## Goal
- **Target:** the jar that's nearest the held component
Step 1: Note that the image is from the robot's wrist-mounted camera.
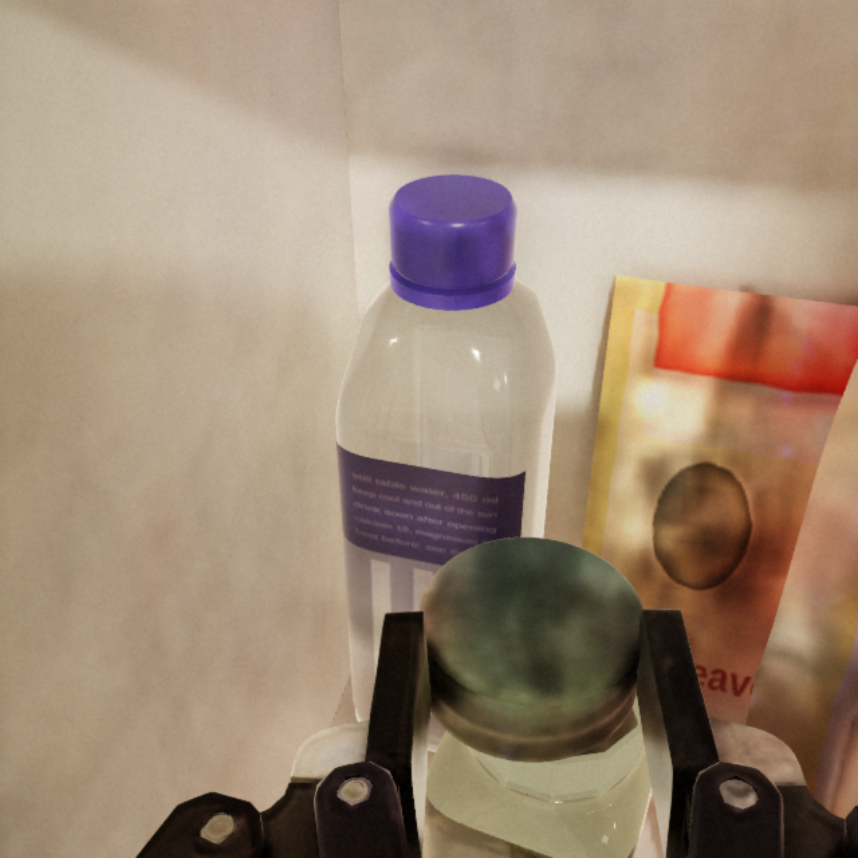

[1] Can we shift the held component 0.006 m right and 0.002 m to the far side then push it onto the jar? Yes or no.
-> Yes. It's already straight, so go ahead.
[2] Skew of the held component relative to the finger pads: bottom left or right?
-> Left
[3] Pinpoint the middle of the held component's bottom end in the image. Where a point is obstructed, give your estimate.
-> (526, 666)
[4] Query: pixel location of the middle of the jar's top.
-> (557, 681)
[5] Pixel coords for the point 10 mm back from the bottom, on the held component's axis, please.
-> (528, 632)
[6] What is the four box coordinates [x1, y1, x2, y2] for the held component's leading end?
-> [418, 587, 637, 762]
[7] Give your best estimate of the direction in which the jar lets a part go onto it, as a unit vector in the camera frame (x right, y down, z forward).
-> [0.01, 0.80, 0.59]
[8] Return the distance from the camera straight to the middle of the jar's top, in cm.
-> 20.2 cm
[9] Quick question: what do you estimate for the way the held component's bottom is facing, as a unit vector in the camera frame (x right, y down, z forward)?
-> [0.02, 0.82, 0.57]
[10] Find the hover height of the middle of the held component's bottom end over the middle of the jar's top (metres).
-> 0.007
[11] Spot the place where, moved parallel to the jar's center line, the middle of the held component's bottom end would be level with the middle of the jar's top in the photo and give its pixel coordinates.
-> (525, 687)
